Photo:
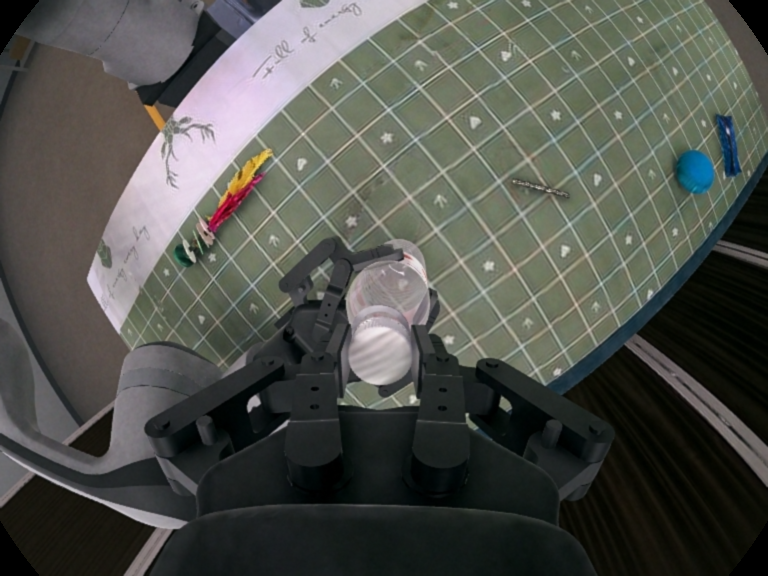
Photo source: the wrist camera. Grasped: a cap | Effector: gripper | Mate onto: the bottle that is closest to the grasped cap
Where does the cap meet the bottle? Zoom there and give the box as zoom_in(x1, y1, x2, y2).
zoom_in(290, 280, 420, 410)
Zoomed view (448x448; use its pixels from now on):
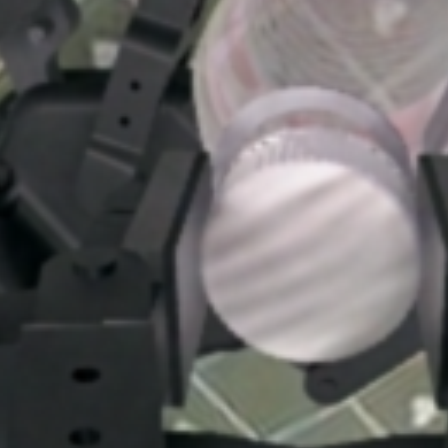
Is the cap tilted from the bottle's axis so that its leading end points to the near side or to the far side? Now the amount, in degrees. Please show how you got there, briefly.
If it were straight, the cap would be seen about 27° from end-on
It's seen about 21° from end-on
Its back end leans 27 - 21 = 6° to the near side, so its leading end points to the far side
=> Far side, 6°
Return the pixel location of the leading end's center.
(313, 224)
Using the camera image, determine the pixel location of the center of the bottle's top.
(311, 183)
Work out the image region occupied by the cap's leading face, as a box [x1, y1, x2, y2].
[210, 125, 417, 317]
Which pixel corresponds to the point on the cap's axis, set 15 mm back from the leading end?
(311, 264)
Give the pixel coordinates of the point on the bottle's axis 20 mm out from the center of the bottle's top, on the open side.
(296, 238)
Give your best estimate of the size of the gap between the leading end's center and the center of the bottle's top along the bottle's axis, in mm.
14.9 mm
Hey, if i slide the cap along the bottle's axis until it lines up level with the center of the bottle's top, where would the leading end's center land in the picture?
(323, 184)
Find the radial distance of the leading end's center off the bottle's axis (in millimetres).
1.9 mm
